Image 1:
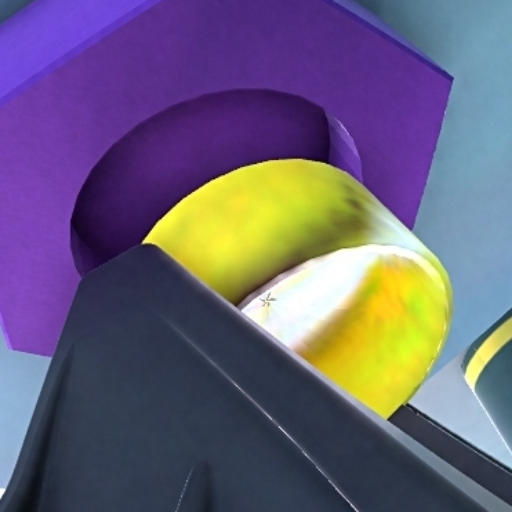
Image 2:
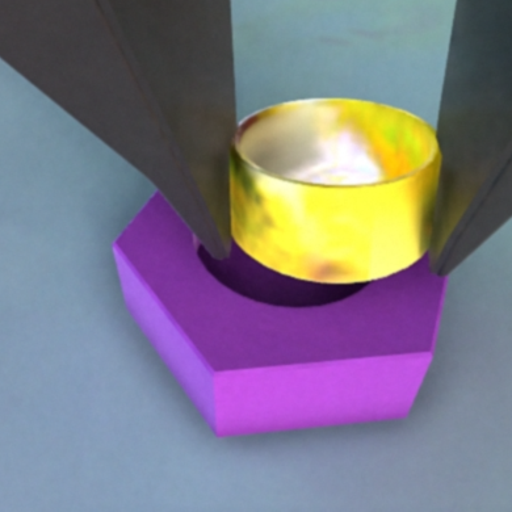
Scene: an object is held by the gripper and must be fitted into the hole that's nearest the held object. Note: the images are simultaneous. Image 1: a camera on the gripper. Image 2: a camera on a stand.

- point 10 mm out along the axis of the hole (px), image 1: [248, 278]

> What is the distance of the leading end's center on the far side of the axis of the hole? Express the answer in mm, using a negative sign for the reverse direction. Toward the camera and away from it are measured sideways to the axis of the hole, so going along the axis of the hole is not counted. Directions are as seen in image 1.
+7.7
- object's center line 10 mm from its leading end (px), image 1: [292, 335]

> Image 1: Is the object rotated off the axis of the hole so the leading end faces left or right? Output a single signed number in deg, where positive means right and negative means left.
-7

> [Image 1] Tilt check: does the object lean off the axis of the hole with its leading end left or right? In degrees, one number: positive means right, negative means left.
-7
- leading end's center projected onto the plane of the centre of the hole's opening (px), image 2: [324, 241]
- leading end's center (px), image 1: [258, 288]
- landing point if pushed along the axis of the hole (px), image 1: [244, 259]
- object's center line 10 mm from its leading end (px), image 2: [330, 175]
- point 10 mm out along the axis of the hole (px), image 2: [292, 191]
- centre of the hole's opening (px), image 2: [289, 227]
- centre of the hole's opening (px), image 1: [223, 225]

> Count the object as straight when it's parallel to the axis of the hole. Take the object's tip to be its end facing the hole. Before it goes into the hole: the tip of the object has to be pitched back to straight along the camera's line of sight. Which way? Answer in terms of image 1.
Toward the lens
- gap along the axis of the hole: 5.8 mm
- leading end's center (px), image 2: [327, 220]
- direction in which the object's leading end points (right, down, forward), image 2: [0.05, 0.85, 0.53]
